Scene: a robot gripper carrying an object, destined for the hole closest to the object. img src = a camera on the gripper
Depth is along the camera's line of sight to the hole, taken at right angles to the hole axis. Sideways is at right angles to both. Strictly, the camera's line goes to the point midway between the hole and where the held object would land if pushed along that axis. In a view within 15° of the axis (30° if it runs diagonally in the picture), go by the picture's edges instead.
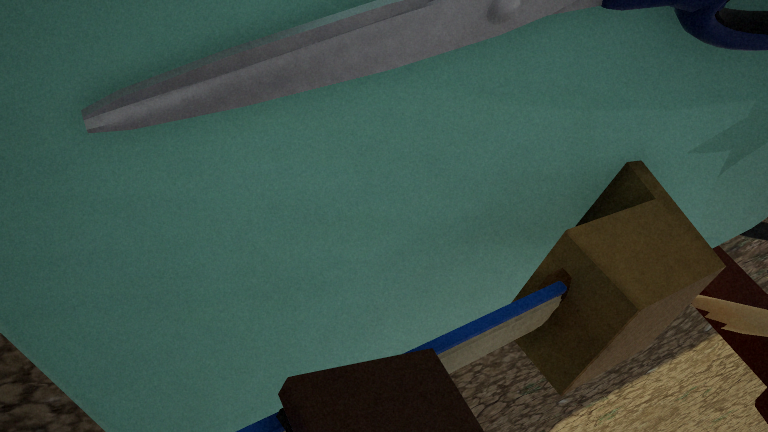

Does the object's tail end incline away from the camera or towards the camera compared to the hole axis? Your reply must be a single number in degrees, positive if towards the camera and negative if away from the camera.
0.5
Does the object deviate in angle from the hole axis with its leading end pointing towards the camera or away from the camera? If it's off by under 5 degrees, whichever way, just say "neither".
neither
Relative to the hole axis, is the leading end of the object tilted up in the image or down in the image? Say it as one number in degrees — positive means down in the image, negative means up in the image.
-1.5
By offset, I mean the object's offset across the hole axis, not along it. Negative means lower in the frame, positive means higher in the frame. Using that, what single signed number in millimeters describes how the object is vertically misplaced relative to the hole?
-2 mm
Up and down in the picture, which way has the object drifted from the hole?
Down
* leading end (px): (552, 301)
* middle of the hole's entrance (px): (550, 293)
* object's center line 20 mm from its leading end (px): (493, 330)
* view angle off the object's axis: 39.9 degrees
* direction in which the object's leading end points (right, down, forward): [0.72, -0.21, 0.66]
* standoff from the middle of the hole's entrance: 1 mm
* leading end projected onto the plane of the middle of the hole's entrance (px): (554, 300)
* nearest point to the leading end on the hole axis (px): (548, 294)
